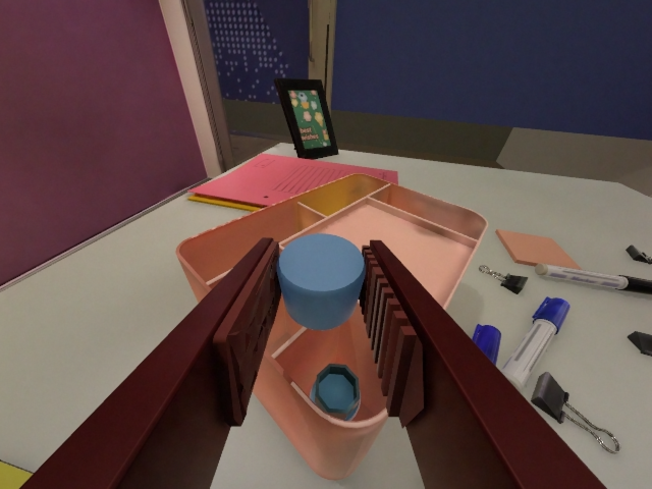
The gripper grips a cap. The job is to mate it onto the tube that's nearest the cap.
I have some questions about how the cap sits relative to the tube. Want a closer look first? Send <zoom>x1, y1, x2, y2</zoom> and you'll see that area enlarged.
<zoom>160, 170, 450, 460</zoom>
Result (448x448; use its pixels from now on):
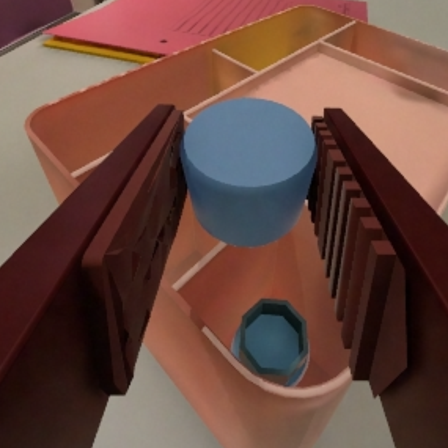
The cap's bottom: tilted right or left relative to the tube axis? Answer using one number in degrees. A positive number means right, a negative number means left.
1
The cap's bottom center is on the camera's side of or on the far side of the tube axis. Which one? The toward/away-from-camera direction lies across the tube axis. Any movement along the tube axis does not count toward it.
far side
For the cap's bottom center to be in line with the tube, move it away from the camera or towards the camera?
towards
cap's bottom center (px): [247, 201]
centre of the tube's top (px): [274, 333]
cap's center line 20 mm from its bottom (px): [249, 139]
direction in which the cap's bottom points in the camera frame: [-0.03, 0.78, 0.62]
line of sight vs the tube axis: 20°
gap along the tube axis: 44 mm
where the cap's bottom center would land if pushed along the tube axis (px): [242, 288]
